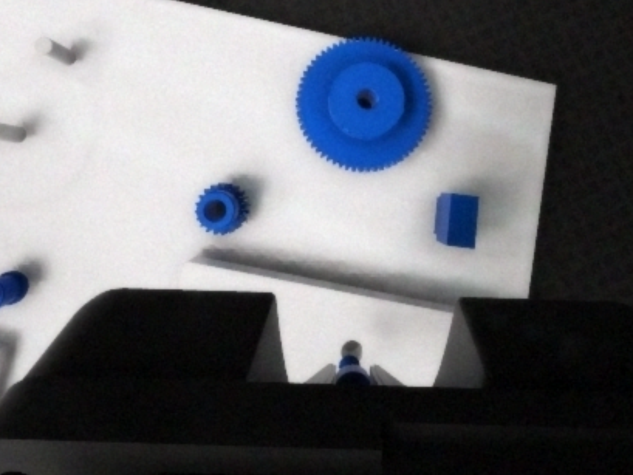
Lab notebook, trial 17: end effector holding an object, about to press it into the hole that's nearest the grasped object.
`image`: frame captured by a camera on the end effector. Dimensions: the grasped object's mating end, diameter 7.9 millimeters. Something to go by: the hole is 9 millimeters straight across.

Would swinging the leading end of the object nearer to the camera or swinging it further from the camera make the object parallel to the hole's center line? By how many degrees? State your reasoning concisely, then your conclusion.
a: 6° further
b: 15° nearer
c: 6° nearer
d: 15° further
If it were straight, the object would be seen about 21° from end-on
It's seen about 15° from end-on
Its rear end leans 21 - 15 = 6° nearer to the camera, so its leading end points further from the camera
=> c

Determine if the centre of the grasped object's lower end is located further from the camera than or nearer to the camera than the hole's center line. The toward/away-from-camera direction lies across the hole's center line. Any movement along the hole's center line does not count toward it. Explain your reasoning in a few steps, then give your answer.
Leading end at [349, 366], hole at [352, 352]
Gap along the axis ≈ 18.6 mm
Pushed straight in, it lands at [346, 348]
Its miss has a component of 5.5 px nearer to the camera
Scale that way ≈ 2.57 px/mm
Offset = 5.5 / 2.57 = 2.1 mm
=> Nearer

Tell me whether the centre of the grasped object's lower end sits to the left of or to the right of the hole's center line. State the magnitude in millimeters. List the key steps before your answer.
Leading end at [349, 366], hole at [352, 352]
Gap along the axis ≈ 18.6 mm
Pushed straight in, it lands at [346, 348]
Its miss has a component of 5.2 px to the left
Scale that way ≈ 2.45 px/mm
Offset = 5.2 / 2.45 = 2.1 mm
=> 2.1 mm left

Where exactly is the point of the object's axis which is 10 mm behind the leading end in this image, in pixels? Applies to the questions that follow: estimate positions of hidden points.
[350, 375]

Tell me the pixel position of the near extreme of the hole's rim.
[350, 340]

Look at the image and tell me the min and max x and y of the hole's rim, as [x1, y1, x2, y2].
[341, 340, 363, 363]

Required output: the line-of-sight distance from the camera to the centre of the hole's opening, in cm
20.5 cm

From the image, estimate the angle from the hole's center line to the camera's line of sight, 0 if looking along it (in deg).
20

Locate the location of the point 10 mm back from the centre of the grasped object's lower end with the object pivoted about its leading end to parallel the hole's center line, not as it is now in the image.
[351, 378]
